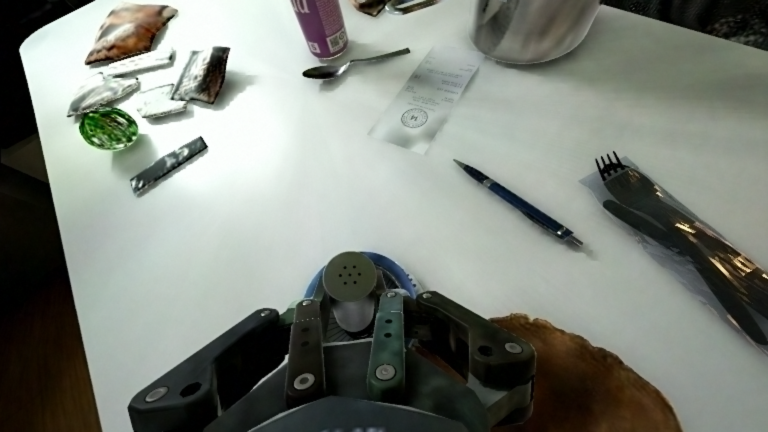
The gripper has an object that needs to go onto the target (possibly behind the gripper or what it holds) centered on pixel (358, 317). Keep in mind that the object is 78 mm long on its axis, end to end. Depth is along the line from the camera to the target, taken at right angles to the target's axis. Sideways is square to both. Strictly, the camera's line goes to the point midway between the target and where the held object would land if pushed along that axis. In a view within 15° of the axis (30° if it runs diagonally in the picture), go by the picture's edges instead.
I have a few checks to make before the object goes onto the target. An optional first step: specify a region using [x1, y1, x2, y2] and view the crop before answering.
[250, 260, 390, 400]
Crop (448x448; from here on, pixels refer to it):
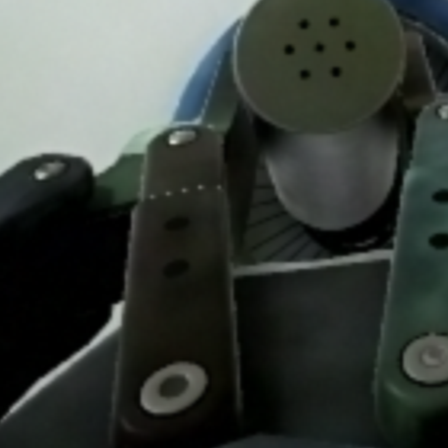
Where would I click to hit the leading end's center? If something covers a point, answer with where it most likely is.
(334, 164)
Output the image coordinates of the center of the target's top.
(348, 183)
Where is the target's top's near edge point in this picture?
(399, 208)
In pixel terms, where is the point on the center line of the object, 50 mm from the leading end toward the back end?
(326, 99)
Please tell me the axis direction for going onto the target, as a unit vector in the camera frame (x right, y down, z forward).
[0.15, 0.45, 0.88]
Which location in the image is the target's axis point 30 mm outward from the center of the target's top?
(317, 168)
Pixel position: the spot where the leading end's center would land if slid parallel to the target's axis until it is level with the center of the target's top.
(339, 166)
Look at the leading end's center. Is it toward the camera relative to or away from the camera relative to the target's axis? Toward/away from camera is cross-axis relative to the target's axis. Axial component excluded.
Away
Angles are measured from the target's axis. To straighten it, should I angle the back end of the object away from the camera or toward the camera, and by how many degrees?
Away from the camera, 8 degrees
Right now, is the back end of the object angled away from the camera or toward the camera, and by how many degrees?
Toward the camera, 8 degrees
